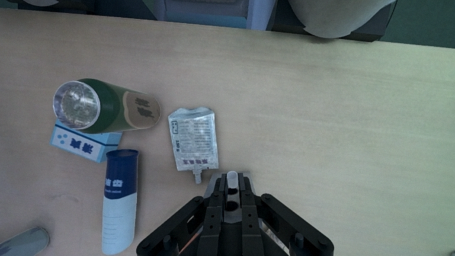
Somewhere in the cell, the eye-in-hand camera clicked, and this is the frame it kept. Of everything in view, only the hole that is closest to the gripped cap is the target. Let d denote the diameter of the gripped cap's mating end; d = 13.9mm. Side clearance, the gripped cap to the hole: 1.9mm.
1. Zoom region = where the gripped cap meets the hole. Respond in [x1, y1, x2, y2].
[180, 150, 280, 250]
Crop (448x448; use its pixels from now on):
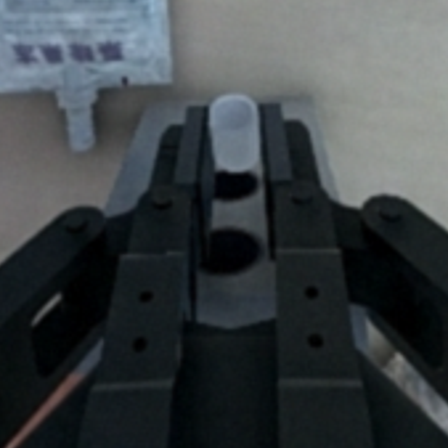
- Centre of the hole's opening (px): (229, 184)
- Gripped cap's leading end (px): (236, 155)
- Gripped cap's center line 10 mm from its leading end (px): (234, 131)
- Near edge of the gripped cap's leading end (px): (238, 175)
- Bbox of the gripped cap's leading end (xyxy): [213, 136, 260, 175]
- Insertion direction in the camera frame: [0.07, 1.00, 0.07]
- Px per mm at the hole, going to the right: 3.2
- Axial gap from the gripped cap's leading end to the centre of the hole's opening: 13.6 mm
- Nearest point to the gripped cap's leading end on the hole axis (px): (226, 142)
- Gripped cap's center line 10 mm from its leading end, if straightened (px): (234, 122)
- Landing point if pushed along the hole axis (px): (240, 199)
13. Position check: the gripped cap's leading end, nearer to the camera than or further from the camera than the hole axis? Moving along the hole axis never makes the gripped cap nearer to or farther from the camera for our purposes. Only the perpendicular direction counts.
Nearer
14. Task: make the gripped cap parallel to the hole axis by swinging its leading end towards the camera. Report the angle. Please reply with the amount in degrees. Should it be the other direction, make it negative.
24
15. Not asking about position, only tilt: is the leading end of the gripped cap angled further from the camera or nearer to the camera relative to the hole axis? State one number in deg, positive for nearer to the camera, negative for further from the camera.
-24
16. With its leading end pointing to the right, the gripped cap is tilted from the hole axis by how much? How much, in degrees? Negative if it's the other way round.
1
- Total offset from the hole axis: 9.2 mm
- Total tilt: 24°
